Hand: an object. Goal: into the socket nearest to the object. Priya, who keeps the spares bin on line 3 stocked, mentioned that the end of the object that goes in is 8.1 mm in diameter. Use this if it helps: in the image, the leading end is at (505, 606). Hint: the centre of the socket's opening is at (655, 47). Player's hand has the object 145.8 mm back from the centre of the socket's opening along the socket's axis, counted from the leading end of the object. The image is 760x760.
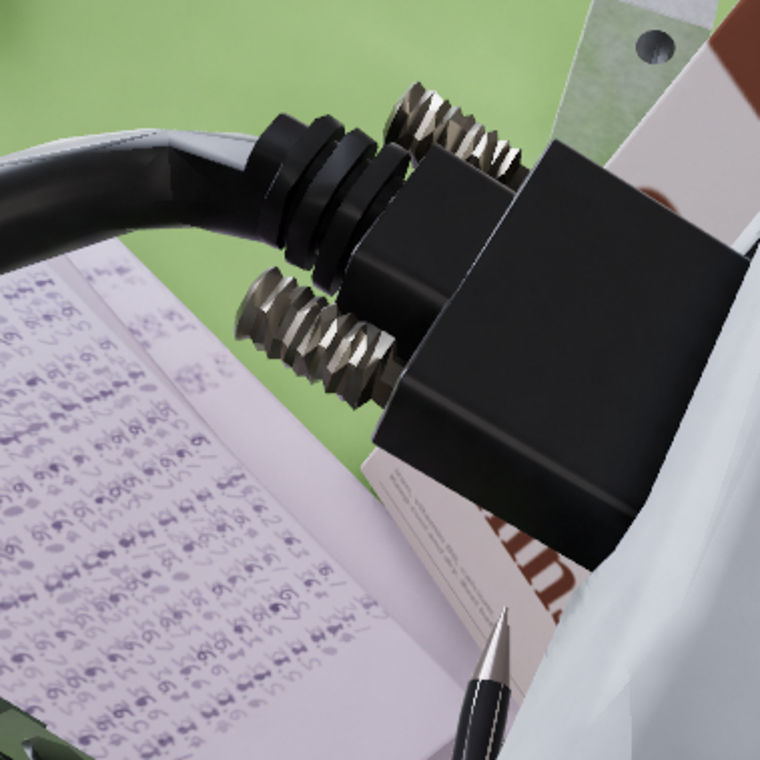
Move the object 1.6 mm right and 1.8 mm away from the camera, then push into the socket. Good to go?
No. That move goes the wrong way. Swing the object's rear end 2.5 degrees left and 3.4 degrees away from the camera, pivoting on its leading end. Move the object 1.6 mm right and 1.8 mm towards the camera. Then guide it straight in.
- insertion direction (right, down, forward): [0.25, -0.88, 0.40]
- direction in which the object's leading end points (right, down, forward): [0.21, -0.87, 0.45]
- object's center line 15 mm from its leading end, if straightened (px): (486, 683)
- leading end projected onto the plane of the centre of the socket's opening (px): (646, 52)
